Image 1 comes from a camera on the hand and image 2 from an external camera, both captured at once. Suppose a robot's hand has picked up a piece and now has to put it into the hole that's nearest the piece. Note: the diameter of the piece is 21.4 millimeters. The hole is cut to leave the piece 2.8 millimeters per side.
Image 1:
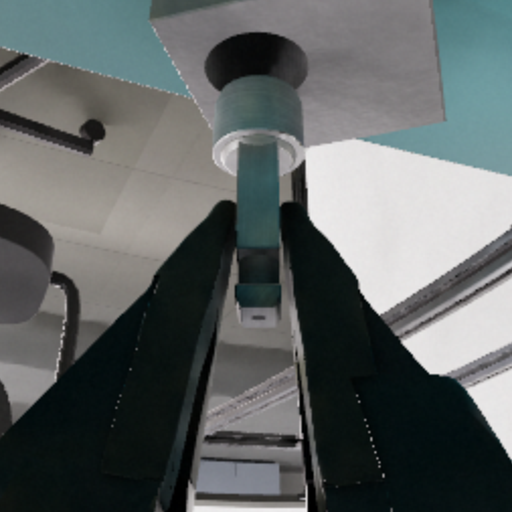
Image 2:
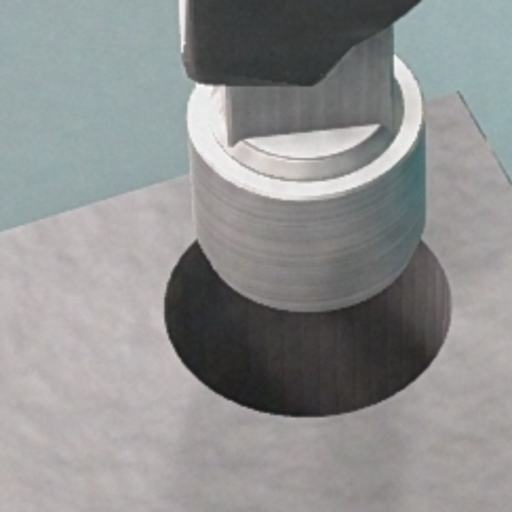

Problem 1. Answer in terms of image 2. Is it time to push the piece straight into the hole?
Yes. It's lined up and straight, so slide it straight in.
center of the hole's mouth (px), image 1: (256, 68)
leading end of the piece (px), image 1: (258, 99)
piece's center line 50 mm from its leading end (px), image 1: (258, 290)
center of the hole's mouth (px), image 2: (307, 306)
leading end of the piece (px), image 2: (310, 233)
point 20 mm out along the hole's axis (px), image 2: (305, 162)
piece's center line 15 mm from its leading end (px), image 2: (306, 122)
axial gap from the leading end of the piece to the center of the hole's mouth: 10.5 mm
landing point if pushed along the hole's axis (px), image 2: (311, 308)
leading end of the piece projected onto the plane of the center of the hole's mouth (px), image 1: (258, 68)

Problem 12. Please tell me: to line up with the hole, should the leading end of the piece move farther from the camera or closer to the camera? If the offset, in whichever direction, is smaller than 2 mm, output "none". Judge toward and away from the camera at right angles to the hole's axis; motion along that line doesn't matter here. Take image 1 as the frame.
none

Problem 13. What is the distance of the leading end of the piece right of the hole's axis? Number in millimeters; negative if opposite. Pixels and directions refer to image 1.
0.3
